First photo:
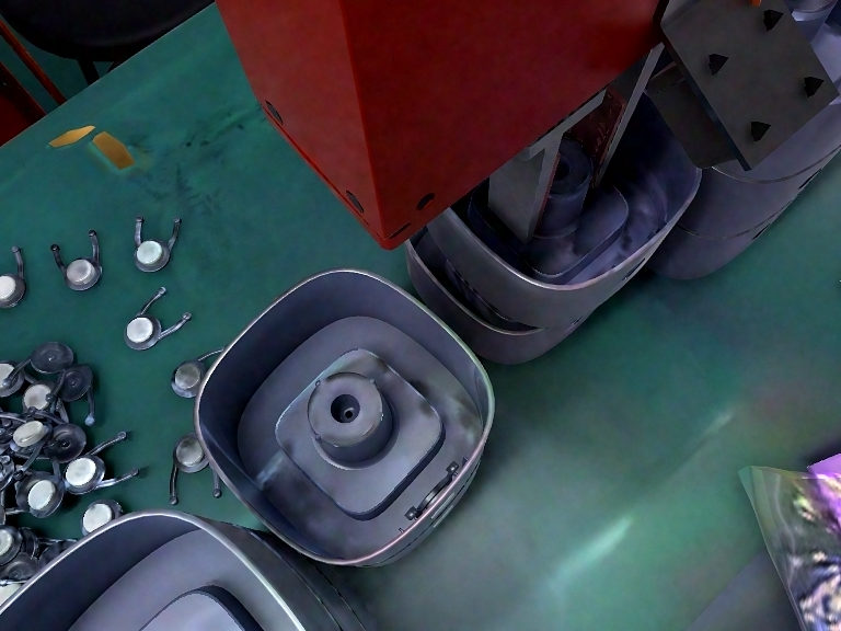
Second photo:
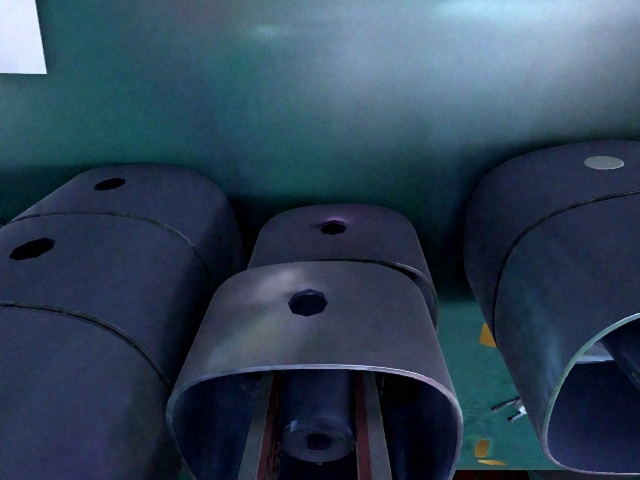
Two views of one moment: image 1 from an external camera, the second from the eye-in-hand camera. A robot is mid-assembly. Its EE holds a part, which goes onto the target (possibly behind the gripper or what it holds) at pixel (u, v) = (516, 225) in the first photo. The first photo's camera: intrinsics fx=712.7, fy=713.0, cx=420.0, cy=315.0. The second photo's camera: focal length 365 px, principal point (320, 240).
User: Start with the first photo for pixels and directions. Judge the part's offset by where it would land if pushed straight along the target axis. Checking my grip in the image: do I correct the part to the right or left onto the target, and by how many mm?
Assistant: Left, 8.7 mm
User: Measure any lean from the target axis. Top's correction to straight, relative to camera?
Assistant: 2° away from the camera.
